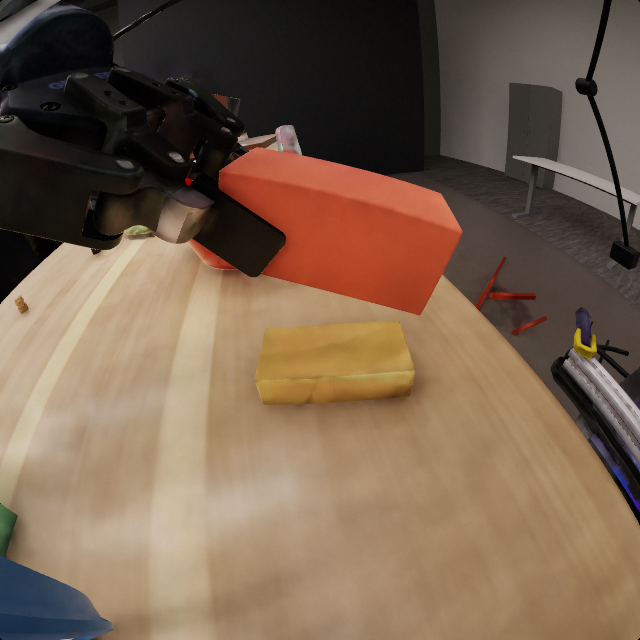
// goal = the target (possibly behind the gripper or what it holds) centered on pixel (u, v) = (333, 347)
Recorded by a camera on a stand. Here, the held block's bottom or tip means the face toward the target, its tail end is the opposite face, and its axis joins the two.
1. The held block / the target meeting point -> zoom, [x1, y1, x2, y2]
[140, 150, 460, 470]
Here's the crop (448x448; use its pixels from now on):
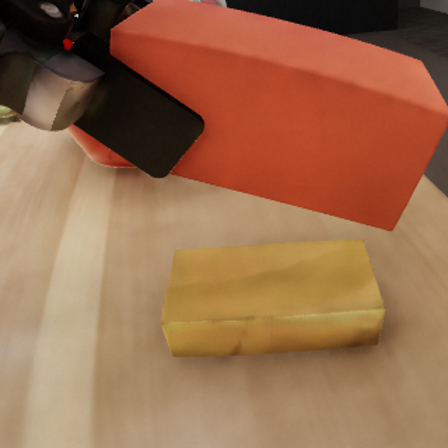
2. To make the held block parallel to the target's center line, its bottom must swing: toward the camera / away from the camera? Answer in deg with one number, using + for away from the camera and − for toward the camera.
-7
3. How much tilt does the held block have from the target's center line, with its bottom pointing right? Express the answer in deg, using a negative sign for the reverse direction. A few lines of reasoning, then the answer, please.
Bottom at (258, 158)
30 mm back along its center line: (282, 61)
If it were straight, that would be at (249, 56)
The difference has a component of 32.4 px right
At about 3.98 px/mm, that's 32.4 / 3.98 = 8.1 mm
Its tail end leans asin(8.1 / 30) = 16° that way, so its bottom points left
Final answer: -16
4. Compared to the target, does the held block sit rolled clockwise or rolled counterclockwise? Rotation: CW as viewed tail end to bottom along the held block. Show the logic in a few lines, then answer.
Across its bottom, its midline runs from (131, 129) to (386, 193)
Matched to the target, that would run from (125, 138) to (383, 182)
So it's rolled about 8° clockwise
Final answer: clockwise
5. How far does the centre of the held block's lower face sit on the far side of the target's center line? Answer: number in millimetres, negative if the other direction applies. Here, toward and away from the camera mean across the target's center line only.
0.0
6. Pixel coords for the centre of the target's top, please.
(270, 276)
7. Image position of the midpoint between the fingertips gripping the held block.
(201, 117)
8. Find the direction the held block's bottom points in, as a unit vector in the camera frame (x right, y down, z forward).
[-0.19, 0.71, 0.68]
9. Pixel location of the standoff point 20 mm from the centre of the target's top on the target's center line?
(266, 230)
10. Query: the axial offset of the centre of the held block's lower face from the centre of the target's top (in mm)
45.2 mm
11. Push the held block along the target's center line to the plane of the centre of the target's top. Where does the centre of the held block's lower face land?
(268, 276)
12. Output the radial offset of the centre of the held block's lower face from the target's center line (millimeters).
0.5 mm
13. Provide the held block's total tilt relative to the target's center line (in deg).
17°
